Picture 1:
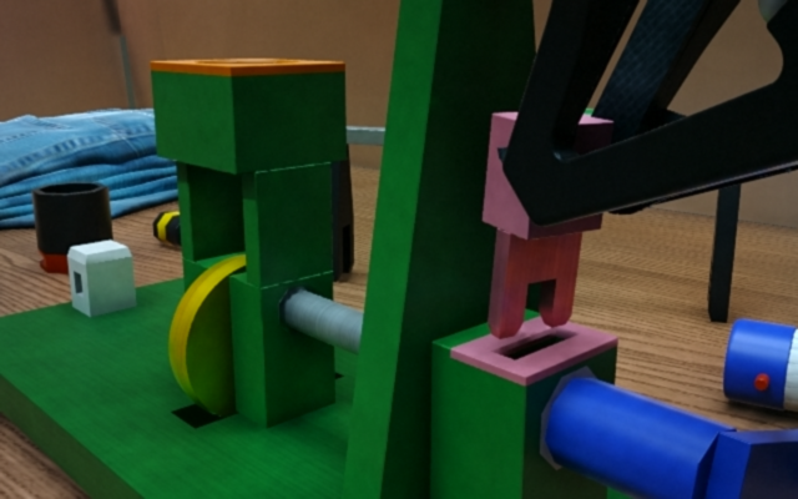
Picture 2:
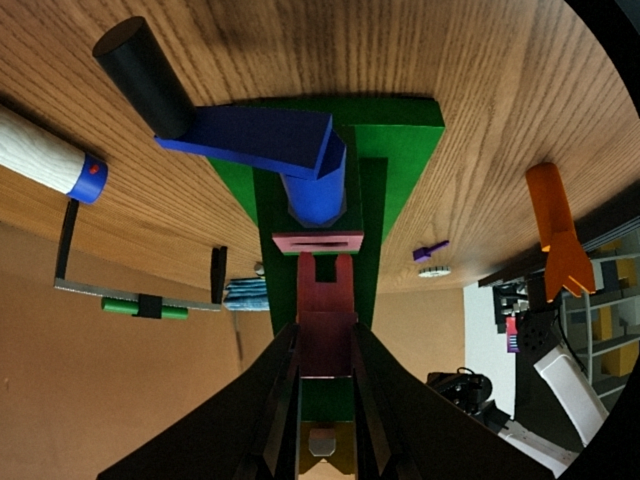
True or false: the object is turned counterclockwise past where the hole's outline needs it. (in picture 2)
False

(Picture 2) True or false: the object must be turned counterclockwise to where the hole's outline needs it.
True

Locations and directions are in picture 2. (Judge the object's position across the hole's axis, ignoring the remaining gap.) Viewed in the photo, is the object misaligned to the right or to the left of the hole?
Right

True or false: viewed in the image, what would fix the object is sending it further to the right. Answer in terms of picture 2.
False

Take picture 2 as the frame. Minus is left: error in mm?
2.2 mm

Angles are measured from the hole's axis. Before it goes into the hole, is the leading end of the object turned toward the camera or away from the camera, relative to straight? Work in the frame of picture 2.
away

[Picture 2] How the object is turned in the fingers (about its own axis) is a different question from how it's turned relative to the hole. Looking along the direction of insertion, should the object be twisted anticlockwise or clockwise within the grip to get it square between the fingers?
anticlockwise
